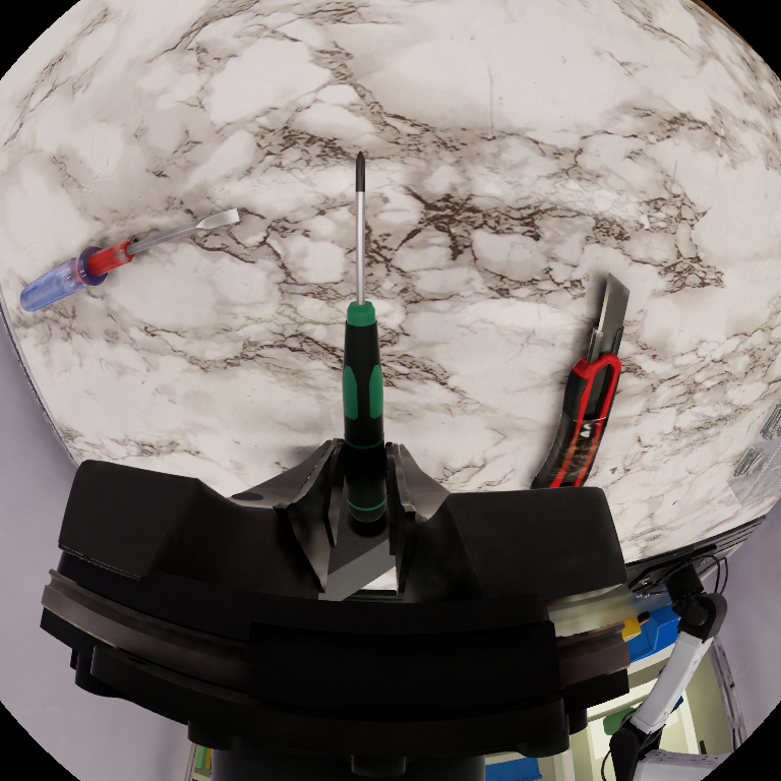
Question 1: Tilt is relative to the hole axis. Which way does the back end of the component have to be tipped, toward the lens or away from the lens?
Toward the lens

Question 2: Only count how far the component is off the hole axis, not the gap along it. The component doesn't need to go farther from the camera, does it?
Yes, it does.

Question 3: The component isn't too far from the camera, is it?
No, it isn't.
